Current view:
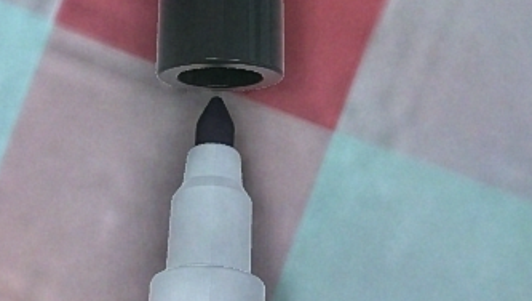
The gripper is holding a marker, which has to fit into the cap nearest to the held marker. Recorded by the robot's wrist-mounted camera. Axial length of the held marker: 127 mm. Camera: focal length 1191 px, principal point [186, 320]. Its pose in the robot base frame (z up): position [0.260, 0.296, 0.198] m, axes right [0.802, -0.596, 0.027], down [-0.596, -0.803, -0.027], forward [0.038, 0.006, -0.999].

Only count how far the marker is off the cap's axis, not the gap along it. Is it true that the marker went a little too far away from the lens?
Yes
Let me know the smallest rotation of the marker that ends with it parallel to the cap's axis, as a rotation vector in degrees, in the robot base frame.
[12, -10, 2]
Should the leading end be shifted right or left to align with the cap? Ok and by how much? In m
0.0004 m right
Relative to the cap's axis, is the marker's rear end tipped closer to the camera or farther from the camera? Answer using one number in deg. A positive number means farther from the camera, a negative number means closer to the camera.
-15.8
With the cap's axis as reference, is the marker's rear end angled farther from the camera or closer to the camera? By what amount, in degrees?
15.8° closer
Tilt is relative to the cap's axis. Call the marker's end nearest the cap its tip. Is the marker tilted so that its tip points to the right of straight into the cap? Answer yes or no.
yes
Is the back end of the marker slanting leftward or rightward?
It slants leftward.
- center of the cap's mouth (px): [219, 77]
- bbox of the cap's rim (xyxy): [177, 67, 262, 87]
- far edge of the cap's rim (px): [219, 87]
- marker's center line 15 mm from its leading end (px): [211, 201]
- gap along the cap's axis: 0.0011 m
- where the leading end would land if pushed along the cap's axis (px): [216, 90]
